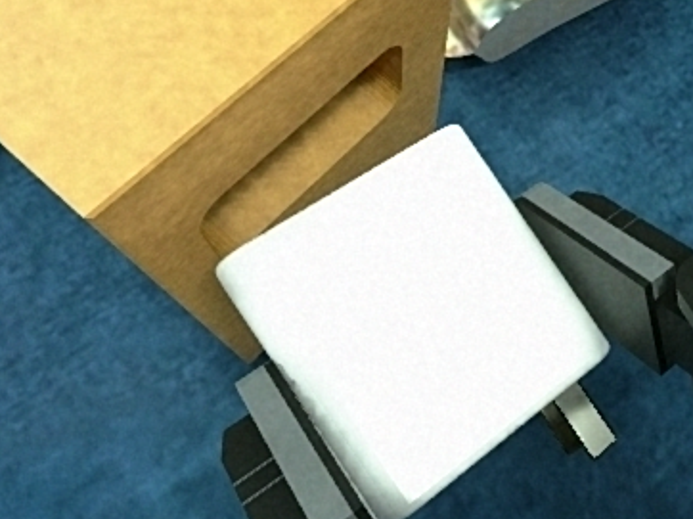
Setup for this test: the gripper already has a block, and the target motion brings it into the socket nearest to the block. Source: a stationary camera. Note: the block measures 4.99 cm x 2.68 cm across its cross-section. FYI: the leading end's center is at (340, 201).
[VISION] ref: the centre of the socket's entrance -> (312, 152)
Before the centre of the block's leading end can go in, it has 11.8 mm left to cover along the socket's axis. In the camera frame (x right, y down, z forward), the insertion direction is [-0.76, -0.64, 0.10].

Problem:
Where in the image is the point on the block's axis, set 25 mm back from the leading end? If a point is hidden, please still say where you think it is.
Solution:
(415, 313)
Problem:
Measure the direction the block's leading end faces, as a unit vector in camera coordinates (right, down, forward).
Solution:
[-0.57, -0.82, 0.04]
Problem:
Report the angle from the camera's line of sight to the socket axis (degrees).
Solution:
70 degrees
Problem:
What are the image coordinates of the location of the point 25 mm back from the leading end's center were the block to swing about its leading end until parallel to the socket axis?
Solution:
(441, 288)
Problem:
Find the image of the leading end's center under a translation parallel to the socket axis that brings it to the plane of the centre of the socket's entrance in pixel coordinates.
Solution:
(294, 161)
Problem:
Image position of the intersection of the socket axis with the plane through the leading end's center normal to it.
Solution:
(357, 191)
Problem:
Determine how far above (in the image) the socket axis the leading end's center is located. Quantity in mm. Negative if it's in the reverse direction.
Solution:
-3.5
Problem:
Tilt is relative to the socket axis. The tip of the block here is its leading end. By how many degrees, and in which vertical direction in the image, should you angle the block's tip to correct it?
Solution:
15° down
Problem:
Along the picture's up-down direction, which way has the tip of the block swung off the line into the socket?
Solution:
Upward
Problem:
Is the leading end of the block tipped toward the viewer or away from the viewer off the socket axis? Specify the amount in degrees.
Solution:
toward, 6 degrees
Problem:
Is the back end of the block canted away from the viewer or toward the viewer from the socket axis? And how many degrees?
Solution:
away, 6 degrees
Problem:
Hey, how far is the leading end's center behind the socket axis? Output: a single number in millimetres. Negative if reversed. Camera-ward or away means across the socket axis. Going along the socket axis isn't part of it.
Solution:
-3.7
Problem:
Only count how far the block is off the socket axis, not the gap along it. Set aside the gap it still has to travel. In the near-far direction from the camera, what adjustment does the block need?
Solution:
Move it farther from the camera.
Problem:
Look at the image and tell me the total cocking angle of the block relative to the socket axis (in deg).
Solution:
16 degrees
